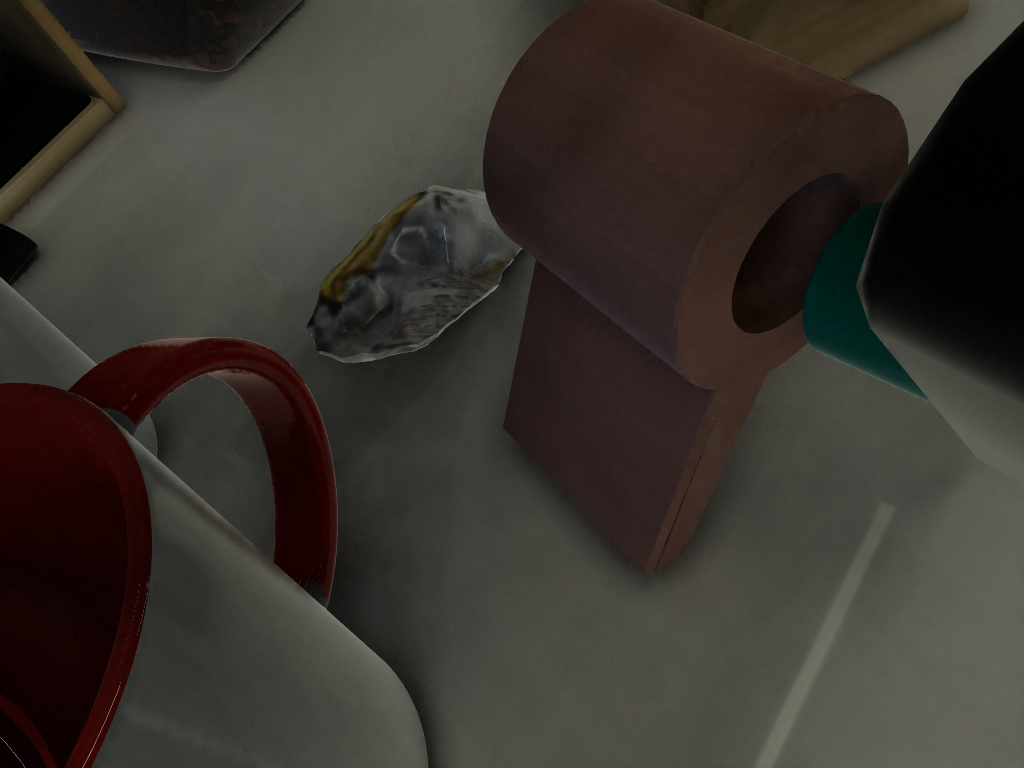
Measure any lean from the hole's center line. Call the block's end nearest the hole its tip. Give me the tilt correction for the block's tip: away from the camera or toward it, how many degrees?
Toward the camera, 5°

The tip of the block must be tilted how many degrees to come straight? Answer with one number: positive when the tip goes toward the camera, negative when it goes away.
+5°

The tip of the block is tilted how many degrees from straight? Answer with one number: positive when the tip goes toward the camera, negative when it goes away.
-5°

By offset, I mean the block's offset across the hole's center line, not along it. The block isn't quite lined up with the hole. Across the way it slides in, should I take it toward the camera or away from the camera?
toward

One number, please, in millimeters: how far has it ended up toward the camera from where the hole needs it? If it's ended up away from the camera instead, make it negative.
-8.1 mm

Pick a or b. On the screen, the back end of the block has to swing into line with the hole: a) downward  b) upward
a

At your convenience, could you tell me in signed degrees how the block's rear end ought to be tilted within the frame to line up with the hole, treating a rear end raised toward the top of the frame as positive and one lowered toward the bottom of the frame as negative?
-9°

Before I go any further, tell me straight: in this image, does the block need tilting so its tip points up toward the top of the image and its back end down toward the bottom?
Yes
